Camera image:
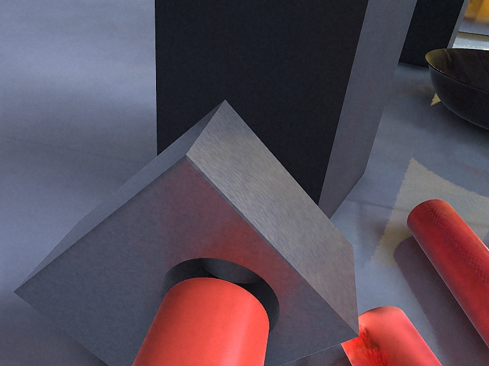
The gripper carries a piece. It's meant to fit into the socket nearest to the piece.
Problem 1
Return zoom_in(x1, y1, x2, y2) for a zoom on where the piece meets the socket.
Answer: zoom_in(130, 176, 320, 366)
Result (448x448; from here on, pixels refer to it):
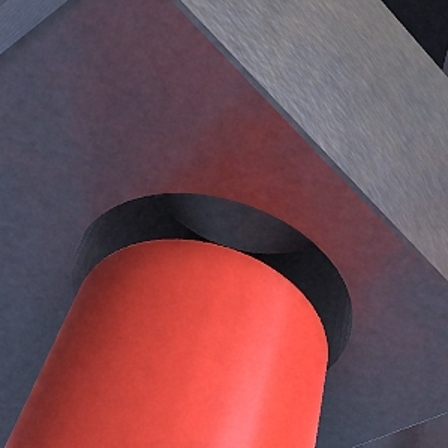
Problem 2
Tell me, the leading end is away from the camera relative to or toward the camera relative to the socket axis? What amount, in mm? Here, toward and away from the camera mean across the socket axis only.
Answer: away, 2.8 mm
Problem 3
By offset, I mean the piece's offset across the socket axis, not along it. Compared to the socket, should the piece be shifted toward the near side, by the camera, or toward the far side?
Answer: Toward the near side, 2.8 mm.
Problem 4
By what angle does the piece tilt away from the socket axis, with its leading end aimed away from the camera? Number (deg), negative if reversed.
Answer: +1
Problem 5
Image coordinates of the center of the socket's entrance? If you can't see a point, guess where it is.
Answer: [209, 302]
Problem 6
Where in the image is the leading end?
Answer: [201, 332]
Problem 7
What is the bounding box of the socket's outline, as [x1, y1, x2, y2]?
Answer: [72, 193, 352, 398]
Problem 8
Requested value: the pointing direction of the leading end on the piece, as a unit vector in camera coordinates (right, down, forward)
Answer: [0.18, -0.48, 0.86]
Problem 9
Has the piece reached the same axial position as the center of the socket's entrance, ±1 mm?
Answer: no
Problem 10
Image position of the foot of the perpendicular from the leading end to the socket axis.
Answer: [203, 319]
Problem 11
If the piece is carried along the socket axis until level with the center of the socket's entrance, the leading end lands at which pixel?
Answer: [206, 314]
